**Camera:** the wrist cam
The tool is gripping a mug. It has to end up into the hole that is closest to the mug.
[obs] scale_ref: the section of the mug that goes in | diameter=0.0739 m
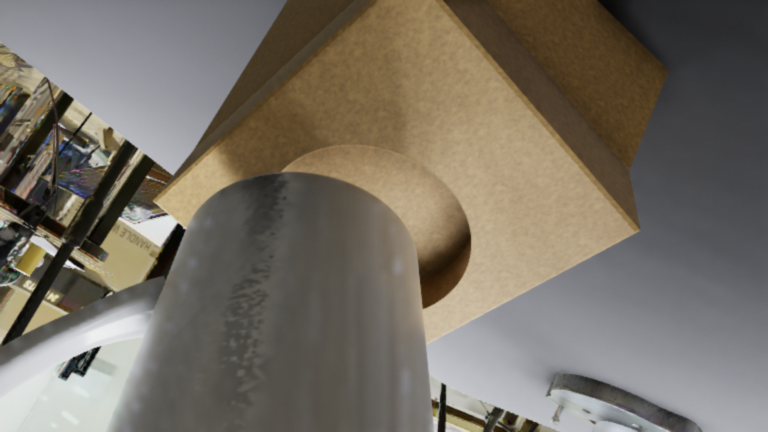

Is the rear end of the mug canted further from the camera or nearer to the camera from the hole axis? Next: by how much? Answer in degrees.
Further, 4.6°
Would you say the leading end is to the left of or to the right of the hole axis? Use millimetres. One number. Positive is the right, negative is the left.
-17.0
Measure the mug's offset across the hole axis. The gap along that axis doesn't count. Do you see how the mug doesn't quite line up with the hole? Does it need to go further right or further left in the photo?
It needs to go further right.
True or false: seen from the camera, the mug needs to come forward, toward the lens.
False
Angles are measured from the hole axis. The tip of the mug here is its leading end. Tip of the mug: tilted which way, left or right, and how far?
11.6° to the left
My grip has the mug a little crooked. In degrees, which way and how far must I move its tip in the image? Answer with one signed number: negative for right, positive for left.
-11.6°
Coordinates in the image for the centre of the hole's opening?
(364, 237)
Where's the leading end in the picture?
(302, 256)
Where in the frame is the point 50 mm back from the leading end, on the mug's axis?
(283, 395)
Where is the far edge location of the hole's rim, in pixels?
(335, 307)
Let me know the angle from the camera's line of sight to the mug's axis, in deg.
47.0°
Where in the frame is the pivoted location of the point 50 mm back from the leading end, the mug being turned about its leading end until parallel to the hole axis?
(249, 375)
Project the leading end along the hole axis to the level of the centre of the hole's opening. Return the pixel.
(324, 206)
